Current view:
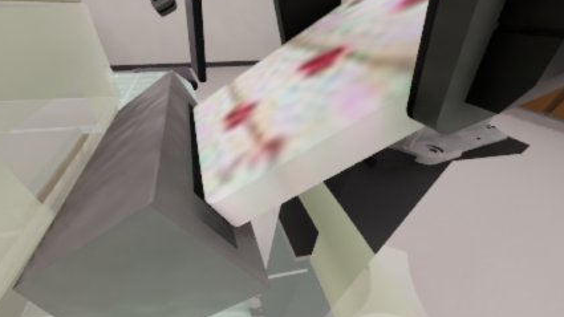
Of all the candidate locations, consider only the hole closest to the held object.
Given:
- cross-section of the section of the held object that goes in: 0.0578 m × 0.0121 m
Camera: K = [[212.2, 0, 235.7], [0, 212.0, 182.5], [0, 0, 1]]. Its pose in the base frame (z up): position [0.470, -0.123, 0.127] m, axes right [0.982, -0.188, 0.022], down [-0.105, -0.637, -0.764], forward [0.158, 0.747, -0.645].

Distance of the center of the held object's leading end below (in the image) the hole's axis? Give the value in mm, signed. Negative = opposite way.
+2
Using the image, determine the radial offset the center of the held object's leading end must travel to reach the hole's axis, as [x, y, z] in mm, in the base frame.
[0.8, 7.6, -1.2]
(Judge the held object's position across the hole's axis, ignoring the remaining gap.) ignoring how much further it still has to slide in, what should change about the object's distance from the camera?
make it farther
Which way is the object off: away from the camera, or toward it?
toward
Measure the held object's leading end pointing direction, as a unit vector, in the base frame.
[-0.85, -0.02, -0.52]
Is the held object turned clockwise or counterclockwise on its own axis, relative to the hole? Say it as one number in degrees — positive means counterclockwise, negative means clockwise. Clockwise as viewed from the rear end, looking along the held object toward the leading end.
+1
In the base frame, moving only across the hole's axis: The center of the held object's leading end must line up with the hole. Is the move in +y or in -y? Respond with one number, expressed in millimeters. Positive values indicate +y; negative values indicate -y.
+8
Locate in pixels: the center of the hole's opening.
x=204, y=149
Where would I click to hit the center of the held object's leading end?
x=206, y=155
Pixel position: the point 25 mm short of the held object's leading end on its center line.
x=271, y=114
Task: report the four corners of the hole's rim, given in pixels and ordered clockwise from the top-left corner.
x=188, y=101, x=209, y=128, x=229, y=224, x=193, y=192
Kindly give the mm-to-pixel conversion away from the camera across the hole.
0.7
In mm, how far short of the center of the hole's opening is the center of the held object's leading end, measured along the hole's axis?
1 mm
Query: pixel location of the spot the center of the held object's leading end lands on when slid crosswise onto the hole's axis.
x=207, y=147
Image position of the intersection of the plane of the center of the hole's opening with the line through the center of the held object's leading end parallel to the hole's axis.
x=203, y=157
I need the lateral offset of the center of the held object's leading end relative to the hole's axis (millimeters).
8
